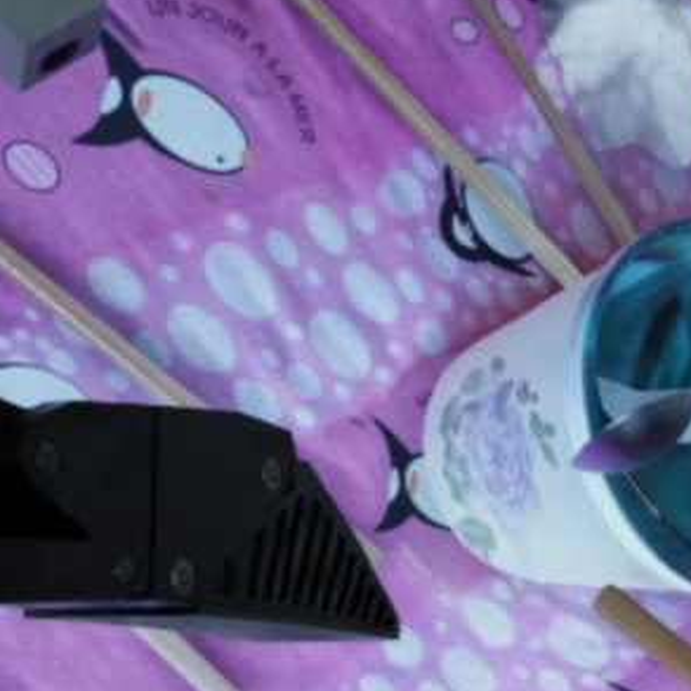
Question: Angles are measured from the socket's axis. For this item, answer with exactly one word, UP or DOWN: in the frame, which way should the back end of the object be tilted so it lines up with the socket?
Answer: DOWN

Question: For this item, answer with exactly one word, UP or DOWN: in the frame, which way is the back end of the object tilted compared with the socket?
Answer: UP

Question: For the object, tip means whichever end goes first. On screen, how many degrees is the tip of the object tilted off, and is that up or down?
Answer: 6°, down

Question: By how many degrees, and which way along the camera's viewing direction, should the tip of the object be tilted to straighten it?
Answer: 5° toward the camera

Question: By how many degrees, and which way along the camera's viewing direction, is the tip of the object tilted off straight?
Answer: 5° away from the camera

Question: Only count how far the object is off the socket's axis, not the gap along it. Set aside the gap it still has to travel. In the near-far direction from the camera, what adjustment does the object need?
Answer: Move it farther from the camera.
